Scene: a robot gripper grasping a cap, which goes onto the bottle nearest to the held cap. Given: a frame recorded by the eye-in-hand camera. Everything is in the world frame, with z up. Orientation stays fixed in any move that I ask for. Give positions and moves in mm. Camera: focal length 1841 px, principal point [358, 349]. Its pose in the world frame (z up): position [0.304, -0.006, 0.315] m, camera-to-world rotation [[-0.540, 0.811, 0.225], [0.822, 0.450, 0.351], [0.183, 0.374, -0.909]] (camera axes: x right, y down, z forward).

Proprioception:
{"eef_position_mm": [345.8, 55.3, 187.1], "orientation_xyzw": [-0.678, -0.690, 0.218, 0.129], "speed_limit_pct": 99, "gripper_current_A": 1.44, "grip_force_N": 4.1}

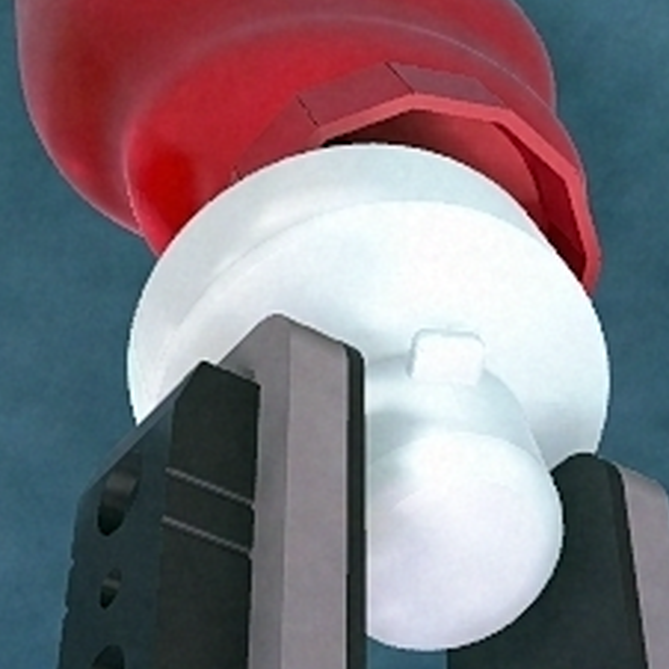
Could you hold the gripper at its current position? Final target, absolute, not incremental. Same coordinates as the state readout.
[345.8, 55.3, 187.1]
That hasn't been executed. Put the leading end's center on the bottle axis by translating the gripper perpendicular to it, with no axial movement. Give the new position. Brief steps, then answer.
Now at [345.8, 55.3, 187.1]
Move by [-8.4, 3.6, 0.0]
x: 345.8 - 8.4 = 337.4
y: 55.3 + 3.6 = 58.9
z: 187.1 + 0.0 = 187.1
Final answer: [337.4, 58.9, 187.1]
